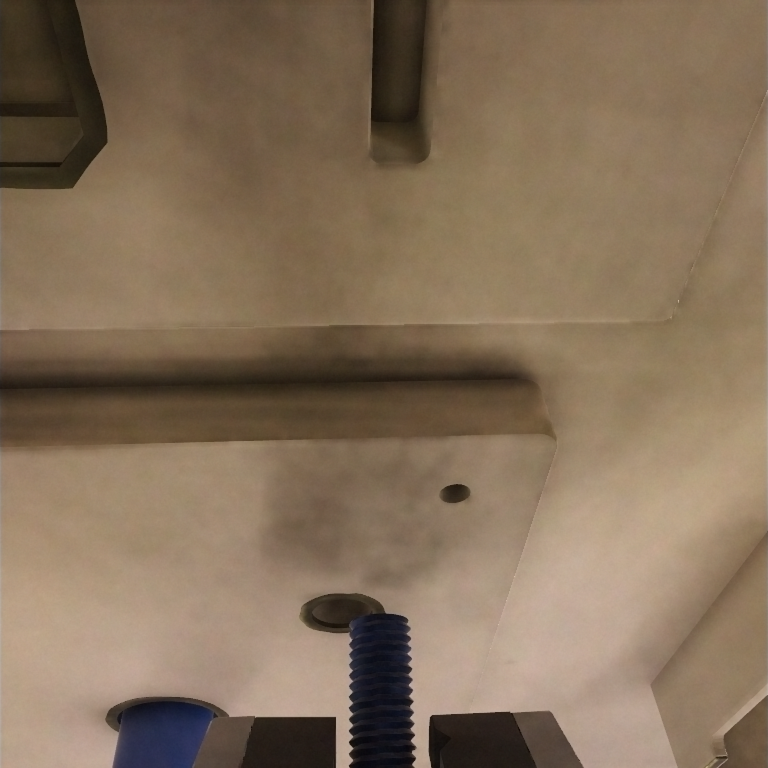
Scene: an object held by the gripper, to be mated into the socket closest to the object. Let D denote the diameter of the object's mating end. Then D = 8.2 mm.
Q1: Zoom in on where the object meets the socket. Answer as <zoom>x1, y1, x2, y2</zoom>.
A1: <zoom>210, 438, 540, 768</zoom>
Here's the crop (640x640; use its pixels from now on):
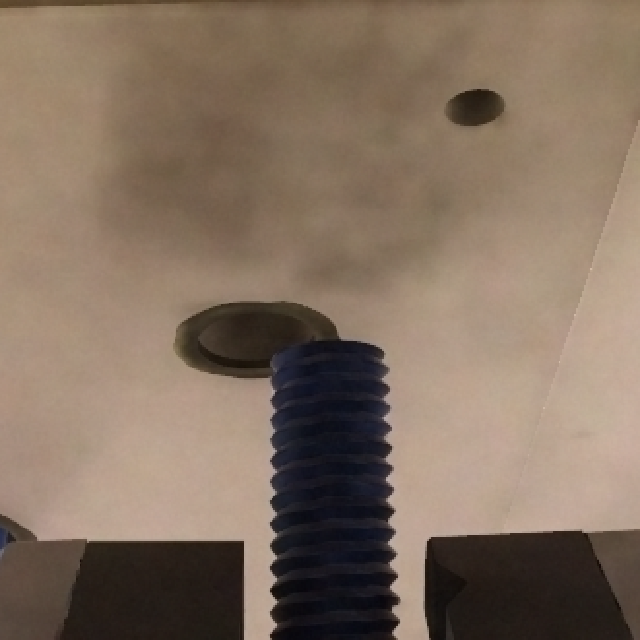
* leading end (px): (329, 356)
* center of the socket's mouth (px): (256, 341)
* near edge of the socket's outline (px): (253, 312)
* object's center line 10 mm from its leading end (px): (333, 513)
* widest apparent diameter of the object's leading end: 119 px
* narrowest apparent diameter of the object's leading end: 32 px
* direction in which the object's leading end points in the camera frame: [-0.03, -0.83, 0.56]
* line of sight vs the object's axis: 75°
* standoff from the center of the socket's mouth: 0.0051 m
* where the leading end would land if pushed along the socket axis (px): (325, 289)
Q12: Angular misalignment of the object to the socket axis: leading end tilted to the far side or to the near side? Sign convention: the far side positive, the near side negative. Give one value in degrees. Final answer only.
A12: -11
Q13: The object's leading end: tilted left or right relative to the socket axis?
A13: right
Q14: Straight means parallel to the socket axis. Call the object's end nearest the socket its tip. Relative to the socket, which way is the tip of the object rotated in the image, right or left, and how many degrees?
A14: Right, 2 degrees
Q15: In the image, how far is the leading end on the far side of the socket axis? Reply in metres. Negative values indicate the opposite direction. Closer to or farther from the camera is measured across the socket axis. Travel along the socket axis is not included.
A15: -0.0073
